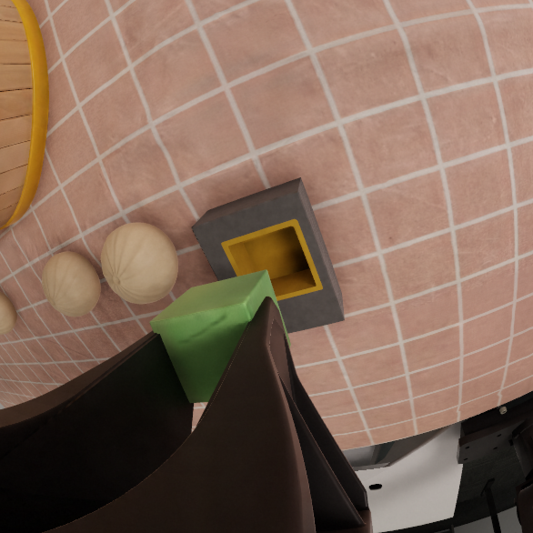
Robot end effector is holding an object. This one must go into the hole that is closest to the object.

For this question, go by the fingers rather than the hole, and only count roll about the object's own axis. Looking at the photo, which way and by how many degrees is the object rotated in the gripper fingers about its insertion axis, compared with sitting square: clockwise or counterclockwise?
counterclockwise, 1.8°

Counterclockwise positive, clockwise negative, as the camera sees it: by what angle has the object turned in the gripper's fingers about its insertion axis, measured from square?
1.8°

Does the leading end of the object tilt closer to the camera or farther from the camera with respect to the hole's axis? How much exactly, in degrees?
Farther, 12.0°

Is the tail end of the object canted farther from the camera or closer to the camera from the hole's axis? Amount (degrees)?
Closer, 12.0°

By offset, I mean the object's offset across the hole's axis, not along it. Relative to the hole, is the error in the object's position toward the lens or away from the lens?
Away from the lens

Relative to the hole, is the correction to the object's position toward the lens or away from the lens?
Toward the lens

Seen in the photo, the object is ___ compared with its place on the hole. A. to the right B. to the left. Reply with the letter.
B

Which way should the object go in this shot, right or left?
It should go right.

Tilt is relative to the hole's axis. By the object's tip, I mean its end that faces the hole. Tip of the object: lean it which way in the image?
Left

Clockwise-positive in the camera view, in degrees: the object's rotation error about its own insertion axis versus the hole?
3.2°

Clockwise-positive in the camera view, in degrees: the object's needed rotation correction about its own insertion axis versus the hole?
-3.2°
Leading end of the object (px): (240,316)
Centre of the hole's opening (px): (272,266)
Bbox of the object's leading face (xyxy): [190, 268, 291, 356]
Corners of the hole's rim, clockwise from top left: (227,245), (293,225), (316,286), (255,301)
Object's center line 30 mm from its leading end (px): (219,356)
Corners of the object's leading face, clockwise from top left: (190,287), (267,268), (291,344), (218,356)
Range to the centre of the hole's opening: 15.5 cm
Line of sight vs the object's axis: 30.2°
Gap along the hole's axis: 3.81 cm
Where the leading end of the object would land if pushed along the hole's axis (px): (256,270)
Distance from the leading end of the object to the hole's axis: 0.87 cm
